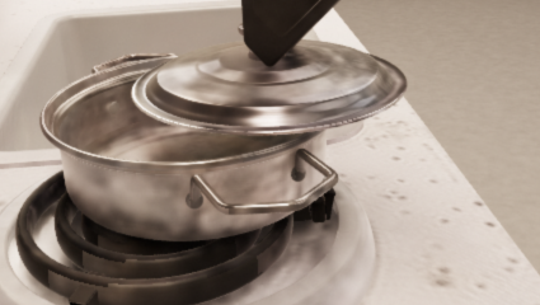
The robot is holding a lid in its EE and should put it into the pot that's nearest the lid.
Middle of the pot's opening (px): [191, 98]
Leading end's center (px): [268, 83]
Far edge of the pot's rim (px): [194, 55]
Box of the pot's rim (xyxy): [46, 54, 333, 160]
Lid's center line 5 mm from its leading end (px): [267, 69]
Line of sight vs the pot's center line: 69°
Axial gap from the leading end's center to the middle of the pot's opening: 3.2 mm
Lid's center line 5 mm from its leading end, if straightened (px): [267, 69]
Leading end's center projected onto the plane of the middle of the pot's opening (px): [268, 92]
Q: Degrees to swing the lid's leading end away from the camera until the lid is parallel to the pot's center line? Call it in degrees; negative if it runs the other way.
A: 1
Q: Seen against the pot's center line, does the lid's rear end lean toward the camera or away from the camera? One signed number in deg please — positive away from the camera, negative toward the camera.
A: 1
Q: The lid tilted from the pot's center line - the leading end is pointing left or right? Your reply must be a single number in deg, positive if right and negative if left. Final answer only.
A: 0
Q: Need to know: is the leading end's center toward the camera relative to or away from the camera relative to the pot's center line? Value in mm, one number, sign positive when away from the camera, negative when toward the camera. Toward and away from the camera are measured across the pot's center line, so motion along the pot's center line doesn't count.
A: 1.6
